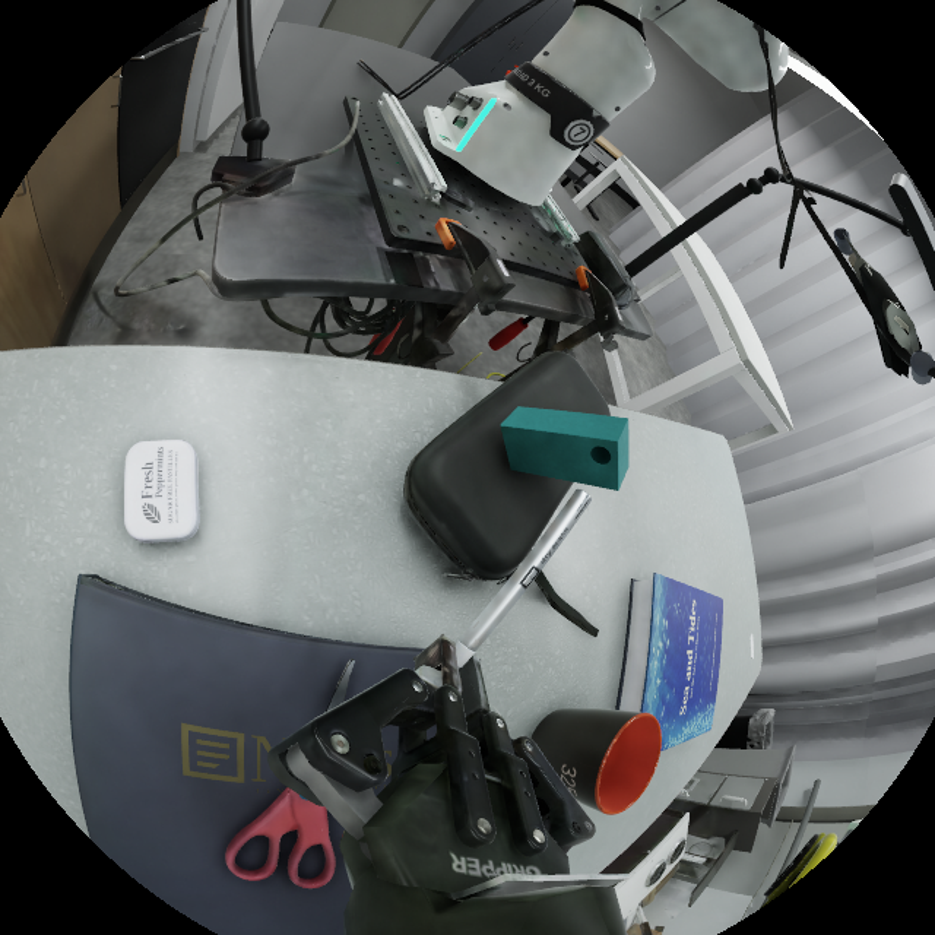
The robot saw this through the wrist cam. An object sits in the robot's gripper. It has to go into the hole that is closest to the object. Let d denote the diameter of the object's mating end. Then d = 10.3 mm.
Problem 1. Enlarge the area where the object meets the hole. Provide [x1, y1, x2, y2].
[500, 410, 650, 560]
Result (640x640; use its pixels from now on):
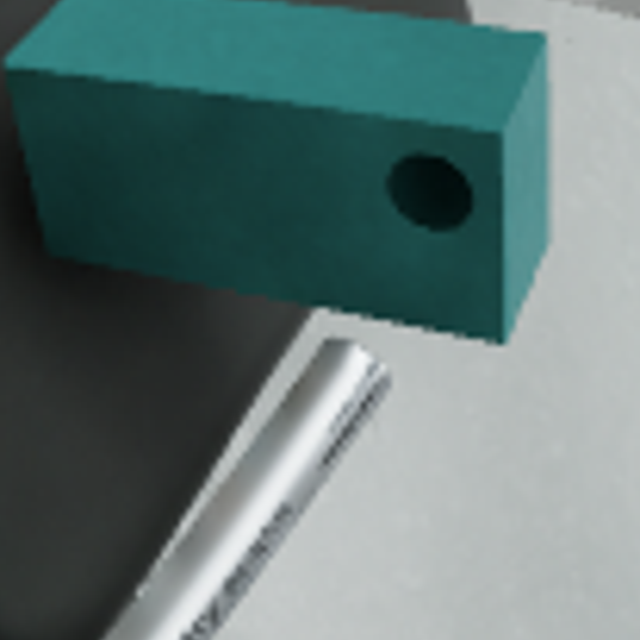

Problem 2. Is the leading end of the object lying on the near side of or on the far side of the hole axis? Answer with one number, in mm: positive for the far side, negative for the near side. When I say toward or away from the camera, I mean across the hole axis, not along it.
8

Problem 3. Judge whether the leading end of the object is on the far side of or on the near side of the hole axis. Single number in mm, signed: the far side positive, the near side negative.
8

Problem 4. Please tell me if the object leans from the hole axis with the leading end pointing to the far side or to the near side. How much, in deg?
23 deg to the near side

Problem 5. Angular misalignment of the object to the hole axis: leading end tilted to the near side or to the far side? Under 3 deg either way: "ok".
near side

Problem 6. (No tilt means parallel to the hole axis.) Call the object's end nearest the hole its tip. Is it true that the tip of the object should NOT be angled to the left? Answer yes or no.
no
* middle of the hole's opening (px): (429, 192)
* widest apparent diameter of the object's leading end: 82 px
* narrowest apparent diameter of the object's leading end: 28 px
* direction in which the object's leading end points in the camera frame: [0.63, -0.75, 0.21]
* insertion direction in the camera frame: [0.56, -0.59, 0.58]
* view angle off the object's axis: 70 deg
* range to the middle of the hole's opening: 21.0 cm
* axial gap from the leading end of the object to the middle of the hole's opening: 25 mm
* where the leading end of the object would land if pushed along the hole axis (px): (424, 239)
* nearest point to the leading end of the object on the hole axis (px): (365, 312)
